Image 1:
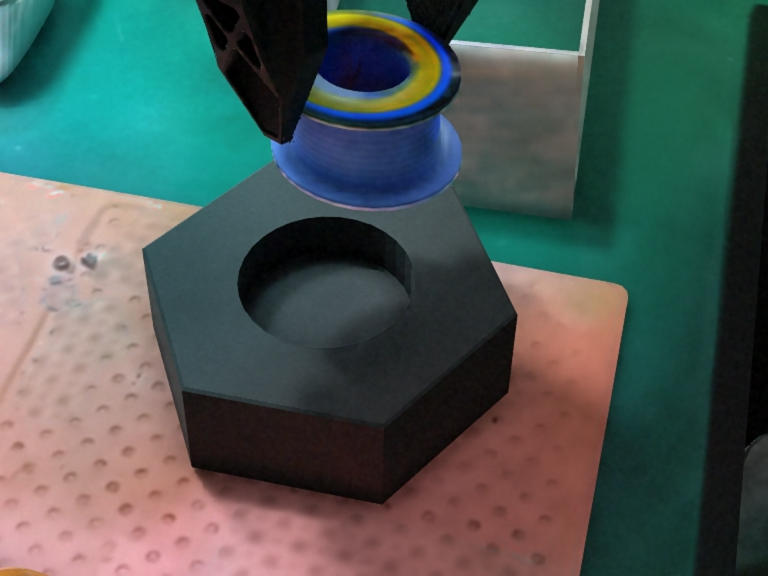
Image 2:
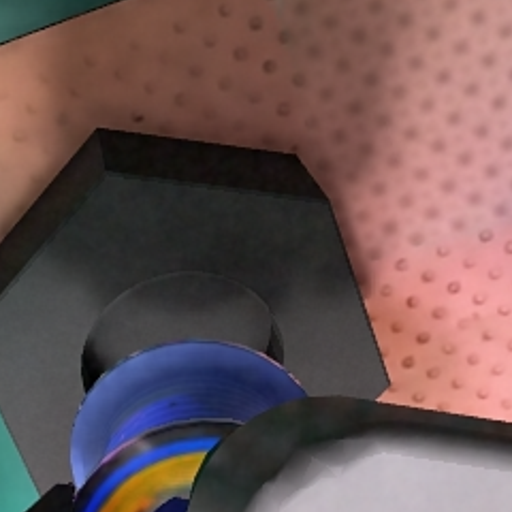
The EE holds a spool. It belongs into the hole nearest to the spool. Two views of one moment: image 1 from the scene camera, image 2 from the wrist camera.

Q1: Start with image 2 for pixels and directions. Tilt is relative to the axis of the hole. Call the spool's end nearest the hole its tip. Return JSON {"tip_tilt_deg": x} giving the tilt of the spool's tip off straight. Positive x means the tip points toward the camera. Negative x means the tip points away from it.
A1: {"tip_tilt_deg": -2}
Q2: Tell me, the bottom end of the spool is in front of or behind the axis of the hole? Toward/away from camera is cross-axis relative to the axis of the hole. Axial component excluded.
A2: in front
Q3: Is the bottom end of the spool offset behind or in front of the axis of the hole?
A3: in front
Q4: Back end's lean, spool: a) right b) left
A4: b
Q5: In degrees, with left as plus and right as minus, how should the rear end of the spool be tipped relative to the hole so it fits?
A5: -7°
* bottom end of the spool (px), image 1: x=366, y=149
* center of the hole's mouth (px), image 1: x=326, y=279
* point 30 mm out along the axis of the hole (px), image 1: x=324, y=190
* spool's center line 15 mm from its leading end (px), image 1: x=372, y=93
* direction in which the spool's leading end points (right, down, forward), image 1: [-0.09, 0.74, 0.66]
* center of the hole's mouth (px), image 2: x=183, y=363
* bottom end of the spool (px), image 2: x=195, y=448
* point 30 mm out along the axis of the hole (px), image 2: x=205, y=444
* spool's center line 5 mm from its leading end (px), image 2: x=196, y=465
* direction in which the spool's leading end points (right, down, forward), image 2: [0.04, -0.29, 0.96]
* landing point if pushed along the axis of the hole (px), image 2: x=165, y=327
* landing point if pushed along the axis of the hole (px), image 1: x=365, y=284
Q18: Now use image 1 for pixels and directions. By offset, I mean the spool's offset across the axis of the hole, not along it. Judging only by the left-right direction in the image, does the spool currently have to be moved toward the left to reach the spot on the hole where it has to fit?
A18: Yes
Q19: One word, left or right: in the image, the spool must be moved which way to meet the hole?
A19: left
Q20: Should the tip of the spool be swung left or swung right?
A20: It should be swung right.
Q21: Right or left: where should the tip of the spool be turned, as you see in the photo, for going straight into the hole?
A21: right
